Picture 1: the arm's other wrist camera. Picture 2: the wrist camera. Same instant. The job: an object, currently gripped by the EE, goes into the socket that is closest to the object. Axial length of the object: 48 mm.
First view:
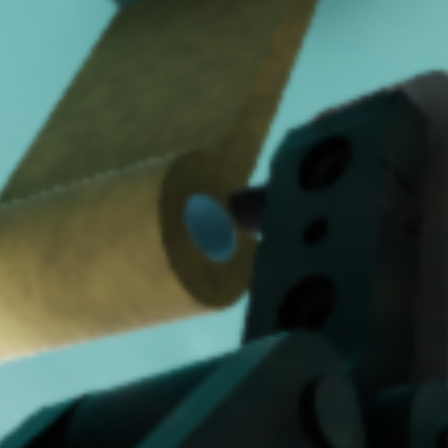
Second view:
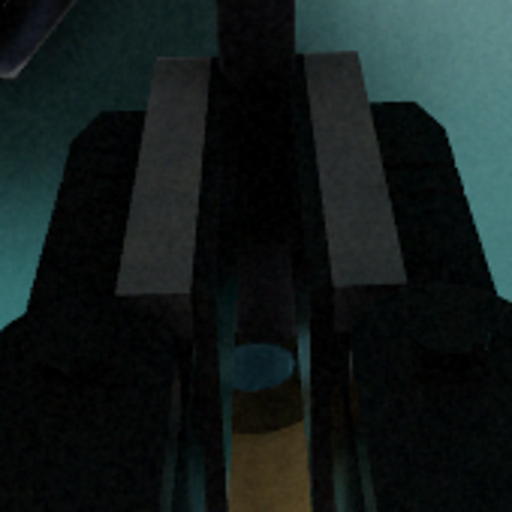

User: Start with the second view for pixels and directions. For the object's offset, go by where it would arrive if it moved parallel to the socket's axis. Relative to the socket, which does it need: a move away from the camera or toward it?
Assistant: toward
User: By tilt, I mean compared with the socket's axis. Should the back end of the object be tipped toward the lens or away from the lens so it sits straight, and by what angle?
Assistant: Away from the lens, 3°
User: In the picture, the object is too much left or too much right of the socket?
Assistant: Too much right
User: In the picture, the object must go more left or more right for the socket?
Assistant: More left
